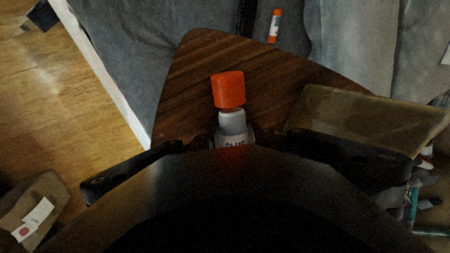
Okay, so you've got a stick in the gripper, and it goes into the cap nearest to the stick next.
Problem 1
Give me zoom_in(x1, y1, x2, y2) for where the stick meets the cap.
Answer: zoom_in(170, 70, 270, 170)
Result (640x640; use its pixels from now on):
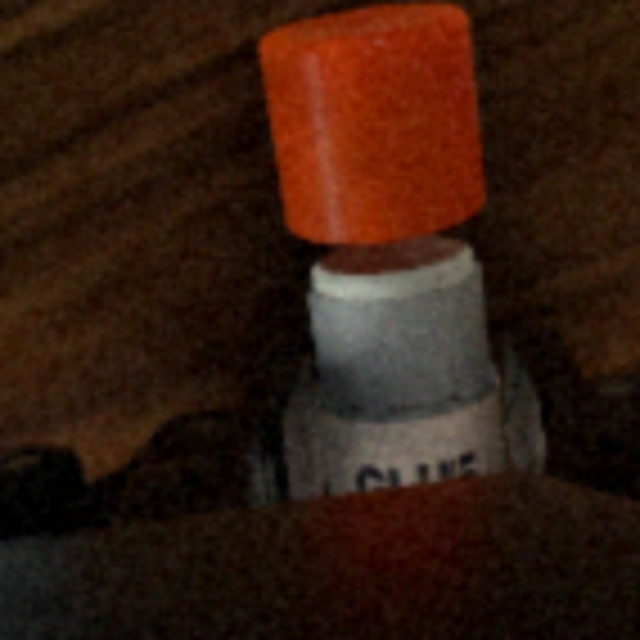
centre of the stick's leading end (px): (390, 253)
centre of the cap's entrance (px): (386, 210)
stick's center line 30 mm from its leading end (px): (414, 450)
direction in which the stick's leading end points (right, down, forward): [-0.13, -0.94, -0.32]
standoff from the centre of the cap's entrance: 0.6 cm
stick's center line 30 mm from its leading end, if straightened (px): (415, 441)
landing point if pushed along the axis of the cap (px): (384, 210)
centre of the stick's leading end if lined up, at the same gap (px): (391, 253)

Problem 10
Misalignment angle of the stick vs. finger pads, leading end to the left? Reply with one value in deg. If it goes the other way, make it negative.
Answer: 0.6

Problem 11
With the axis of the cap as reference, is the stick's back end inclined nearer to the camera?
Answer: yes

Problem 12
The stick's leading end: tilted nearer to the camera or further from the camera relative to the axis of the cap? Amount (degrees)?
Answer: further, 5.7 degrees

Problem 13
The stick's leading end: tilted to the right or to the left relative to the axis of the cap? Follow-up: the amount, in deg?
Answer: right, 0.6 degrees
